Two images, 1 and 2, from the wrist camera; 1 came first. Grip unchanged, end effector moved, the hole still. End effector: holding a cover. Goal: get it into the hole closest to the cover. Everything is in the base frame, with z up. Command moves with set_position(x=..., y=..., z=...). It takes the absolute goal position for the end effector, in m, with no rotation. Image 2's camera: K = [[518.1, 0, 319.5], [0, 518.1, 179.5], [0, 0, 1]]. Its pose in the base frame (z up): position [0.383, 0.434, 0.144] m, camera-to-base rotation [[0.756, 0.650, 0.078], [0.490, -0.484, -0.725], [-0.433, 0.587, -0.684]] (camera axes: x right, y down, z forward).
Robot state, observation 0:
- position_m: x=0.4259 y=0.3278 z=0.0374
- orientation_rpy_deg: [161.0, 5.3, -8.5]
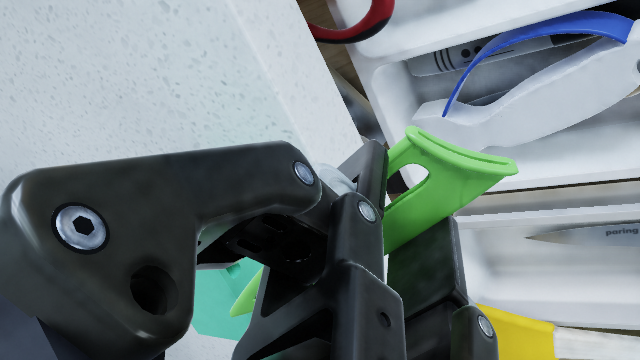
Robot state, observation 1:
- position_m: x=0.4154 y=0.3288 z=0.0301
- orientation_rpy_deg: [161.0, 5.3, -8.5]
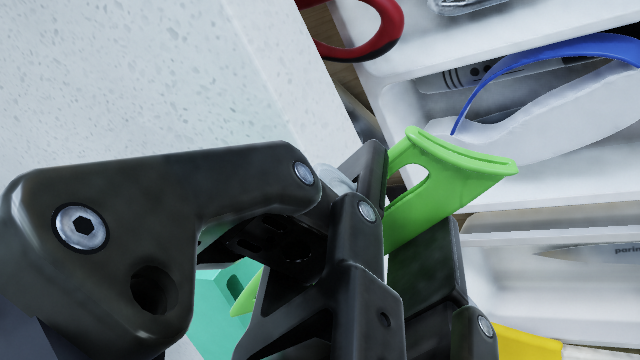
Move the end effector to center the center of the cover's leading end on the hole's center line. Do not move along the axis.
set_position(x=0.4168, y=0.3279, z=0.0196)

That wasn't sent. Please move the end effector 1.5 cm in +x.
set_position(x=0.4304, y=0.3288, z=0.0301)
